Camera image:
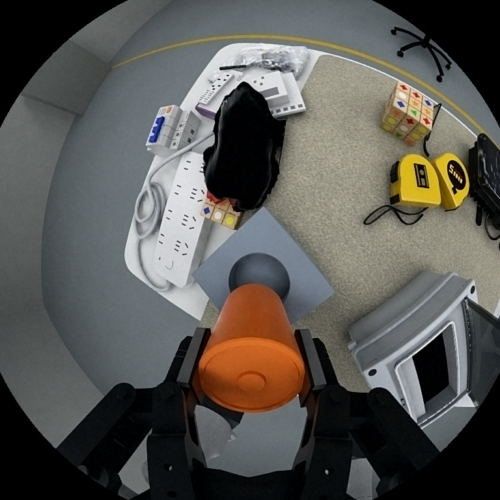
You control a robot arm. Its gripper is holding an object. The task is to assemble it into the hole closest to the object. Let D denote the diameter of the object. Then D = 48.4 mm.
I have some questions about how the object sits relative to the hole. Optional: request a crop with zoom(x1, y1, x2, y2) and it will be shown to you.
zoom(120, 200, 360, 440)
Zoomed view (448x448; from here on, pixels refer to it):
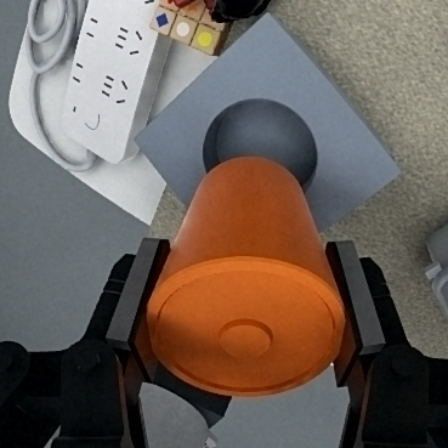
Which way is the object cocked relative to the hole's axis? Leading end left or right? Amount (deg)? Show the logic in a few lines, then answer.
Leading end at [249, 209]
50 mm back along its center line: [247, 272]
If it were straight, that would be at [210, 266]
The difference has a component of 36.2 px right
At about 3.15 px/mm, that's 36.2 / 3.15 = 11.5 mm
Its rear end leans asin(11.5 / 50) = 13° that way, so its leading end points left
Final answer: Left, 13°
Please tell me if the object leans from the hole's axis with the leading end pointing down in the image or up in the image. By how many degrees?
Up, 1°
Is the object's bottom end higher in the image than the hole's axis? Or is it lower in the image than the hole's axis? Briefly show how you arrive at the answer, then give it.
Leading end at [249, 209], hole at [257, 157]
Gap along the axis ≈ 9.9 mm
Pushed straight in, it lands at [254, 201]
Its miss has a component of 44.0 px down in the image
Scale that way ≈ 2.09 px/mm
Offset = 44.0 / 2.09 = 21.1 mm
Final answer: Lower
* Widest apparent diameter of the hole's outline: 117 px
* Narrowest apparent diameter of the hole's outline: 110 px
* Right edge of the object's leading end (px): [305, 208]
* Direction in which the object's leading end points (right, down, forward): [0.03, -0.09, 1.00]
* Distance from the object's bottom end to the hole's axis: 21.1 mm
